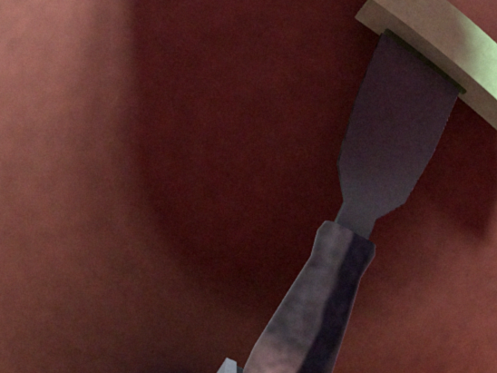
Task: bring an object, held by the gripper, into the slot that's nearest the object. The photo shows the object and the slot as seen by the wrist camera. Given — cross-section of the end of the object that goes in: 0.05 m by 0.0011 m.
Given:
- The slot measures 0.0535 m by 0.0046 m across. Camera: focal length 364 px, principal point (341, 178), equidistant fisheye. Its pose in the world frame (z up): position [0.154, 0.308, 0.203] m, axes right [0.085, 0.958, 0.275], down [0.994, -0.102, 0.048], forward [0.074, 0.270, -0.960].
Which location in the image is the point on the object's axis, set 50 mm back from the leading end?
(388, 145)
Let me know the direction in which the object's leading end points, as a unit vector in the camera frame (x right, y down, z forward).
[0.40, -0.86, 0.33]
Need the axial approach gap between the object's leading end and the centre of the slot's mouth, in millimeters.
4.8 mm
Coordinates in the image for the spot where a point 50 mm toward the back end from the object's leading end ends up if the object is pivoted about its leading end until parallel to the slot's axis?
(387, 139)
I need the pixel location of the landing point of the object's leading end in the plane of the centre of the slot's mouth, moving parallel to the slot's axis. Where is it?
(424, 56)
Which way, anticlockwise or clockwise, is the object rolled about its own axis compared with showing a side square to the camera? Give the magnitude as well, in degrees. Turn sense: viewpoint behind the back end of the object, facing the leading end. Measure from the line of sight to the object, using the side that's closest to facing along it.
Clockwise, 22 deg
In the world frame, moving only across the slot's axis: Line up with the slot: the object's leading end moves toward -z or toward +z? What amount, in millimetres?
-z, 1.9 mm
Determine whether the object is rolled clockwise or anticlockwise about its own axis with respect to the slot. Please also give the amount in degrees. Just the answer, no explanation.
Clockwise, 1 deg
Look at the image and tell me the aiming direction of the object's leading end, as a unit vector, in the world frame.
[-0.79, 0.56, -0.25]
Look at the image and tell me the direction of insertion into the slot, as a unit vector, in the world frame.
[-0.74, 0.59, -0.32]
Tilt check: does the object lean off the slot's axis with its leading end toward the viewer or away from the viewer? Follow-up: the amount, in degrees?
Toward, 5 deg
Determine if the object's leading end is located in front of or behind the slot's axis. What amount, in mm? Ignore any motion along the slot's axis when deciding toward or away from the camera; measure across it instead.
In front, 2.9 mm
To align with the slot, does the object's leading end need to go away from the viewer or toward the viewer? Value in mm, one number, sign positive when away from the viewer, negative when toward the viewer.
2.9
